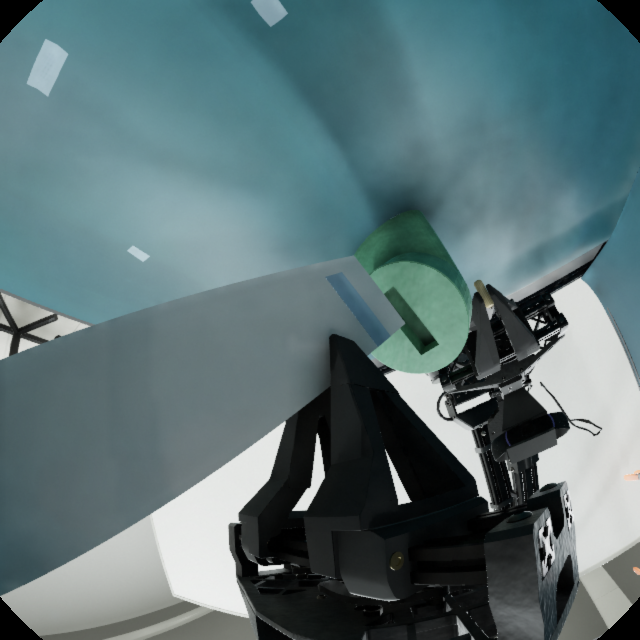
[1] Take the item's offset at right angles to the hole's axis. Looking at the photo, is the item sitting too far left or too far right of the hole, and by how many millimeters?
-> Too far left, 19.7 mm
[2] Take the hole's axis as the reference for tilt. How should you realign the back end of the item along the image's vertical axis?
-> Tilt it down
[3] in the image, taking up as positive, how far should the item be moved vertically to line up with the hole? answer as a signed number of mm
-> -27.5 mm
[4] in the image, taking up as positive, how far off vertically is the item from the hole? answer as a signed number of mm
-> +27.5 mm
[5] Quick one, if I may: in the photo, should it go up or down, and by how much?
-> Down, 27.5 mm
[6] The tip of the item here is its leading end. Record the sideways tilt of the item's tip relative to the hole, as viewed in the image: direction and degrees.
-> Right, 5°
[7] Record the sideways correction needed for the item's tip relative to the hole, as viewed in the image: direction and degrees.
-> Left, 5°
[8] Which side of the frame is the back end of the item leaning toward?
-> Left
